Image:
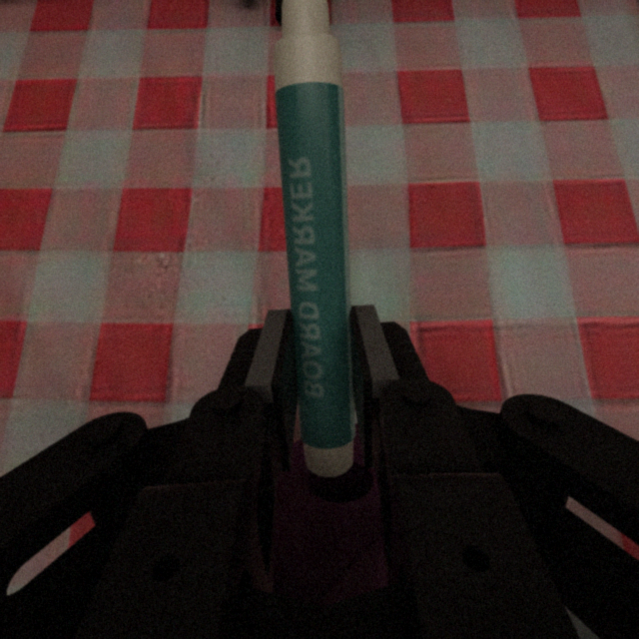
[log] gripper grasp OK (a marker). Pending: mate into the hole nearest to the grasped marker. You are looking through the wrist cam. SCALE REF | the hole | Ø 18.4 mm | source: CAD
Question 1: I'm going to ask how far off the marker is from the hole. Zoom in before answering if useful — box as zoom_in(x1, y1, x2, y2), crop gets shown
zoom_in(190, 250, 530, 590)
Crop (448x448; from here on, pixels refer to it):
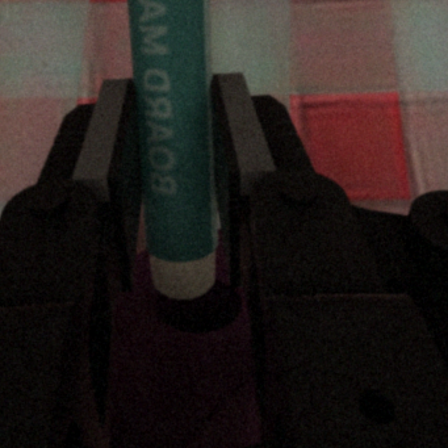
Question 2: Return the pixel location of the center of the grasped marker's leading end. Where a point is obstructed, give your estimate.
(183, 281)
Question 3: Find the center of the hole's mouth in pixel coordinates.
(198, 303)
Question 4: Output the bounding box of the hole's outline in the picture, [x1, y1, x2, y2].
[154, 277, 242, 332]
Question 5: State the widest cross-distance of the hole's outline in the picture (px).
87 px
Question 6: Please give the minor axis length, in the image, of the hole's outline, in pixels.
55 px
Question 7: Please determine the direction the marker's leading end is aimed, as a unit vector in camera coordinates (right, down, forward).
[0.05, 0.97, 0.25]
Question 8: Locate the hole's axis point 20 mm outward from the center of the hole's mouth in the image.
(194, 216)
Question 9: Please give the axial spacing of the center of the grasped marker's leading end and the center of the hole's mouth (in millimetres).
2 mm
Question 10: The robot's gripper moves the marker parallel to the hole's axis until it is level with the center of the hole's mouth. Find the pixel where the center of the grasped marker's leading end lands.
(184, 290)
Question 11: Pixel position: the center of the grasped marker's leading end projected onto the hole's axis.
(198, 294)
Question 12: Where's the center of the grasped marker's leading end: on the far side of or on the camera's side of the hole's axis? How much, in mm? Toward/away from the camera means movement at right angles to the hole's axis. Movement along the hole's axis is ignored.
far side, 5 mm
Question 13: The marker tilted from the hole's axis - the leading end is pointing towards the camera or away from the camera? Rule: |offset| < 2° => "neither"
neither
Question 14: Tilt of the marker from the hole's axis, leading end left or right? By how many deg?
0°
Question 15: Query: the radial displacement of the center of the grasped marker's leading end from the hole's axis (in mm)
6 mm
